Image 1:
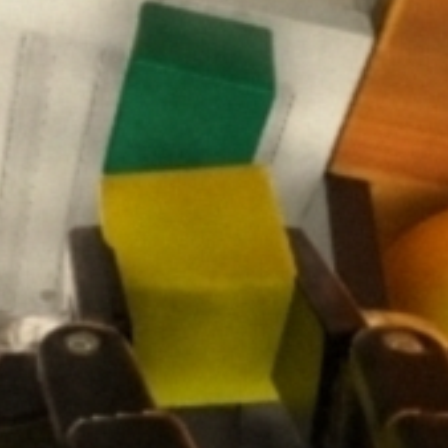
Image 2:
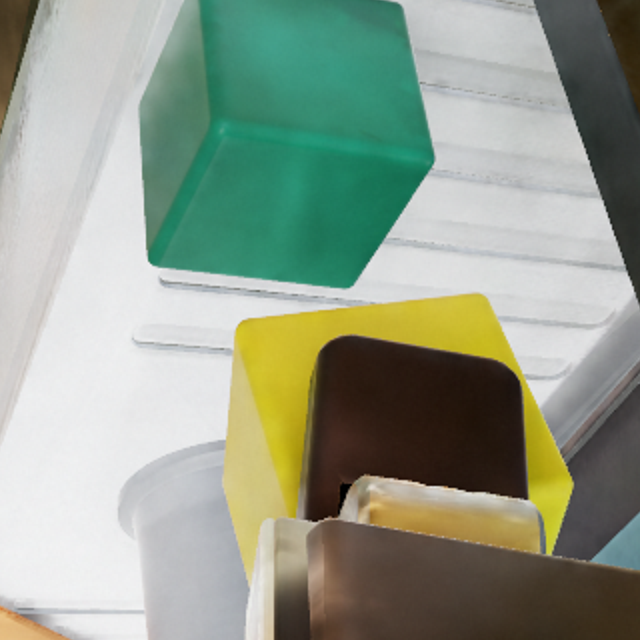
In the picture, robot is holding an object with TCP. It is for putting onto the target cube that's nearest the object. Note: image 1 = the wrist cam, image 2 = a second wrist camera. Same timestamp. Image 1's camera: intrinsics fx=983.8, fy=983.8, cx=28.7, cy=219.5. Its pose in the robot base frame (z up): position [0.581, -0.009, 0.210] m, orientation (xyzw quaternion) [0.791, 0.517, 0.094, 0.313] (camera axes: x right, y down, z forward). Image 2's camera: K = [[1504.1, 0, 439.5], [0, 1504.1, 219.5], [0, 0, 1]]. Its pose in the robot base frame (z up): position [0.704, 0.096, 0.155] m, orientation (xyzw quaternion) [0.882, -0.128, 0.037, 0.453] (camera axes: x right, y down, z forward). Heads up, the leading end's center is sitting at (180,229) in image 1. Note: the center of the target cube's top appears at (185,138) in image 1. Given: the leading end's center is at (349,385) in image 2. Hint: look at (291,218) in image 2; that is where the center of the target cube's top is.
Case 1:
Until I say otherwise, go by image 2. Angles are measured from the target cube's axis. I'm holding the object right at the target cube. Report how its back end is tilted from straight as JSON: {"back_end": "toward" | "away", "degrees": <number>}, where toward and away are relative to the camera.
{"back_end": "toward", "degrees": 8.6}
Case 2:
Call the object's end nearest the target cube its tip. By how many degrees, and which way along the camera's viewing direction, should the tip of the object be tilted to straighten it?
8.6° toward the camera
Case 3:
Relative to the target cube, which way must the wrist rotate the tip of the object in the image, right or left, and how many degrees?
Right, 7.3 degrees
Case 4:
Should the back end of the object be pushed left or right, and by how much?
Left, 7.3°
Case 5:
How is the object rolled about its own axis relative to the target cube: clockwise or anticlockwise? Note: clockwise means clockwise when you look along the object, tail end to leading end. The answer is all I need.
Anticlockwise
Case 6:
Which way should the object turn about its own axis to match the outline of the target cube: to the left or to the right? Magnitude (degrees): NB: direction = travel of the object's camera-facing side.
Right, 13.6°
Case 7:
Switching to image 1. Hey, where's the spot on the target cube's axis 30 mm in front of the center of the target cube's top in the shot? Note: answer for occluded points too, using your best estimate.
(176,227)
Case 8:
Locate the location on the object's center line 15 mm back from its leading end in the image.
(191,287)
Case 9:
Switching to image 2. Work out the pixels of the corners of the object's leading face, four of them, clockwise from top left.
(232,313), (489,284), (449,447), (217,481)
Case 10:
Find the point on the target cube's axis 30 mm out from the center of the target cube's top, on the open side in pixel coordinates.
(323,422)
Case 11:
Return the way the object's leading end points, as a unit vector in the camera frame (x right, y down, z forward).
[-0.30, -0.67, 0.68]
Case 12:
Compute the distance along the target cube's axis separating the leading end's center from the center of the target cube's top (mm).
25.5 mm
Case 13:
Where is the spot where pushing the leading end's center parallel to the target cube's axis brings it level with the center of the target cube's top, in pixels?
(320,215)
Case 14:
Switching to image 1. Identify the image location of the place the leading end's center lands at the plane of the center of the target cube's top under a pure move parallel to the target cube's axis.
(187,154)
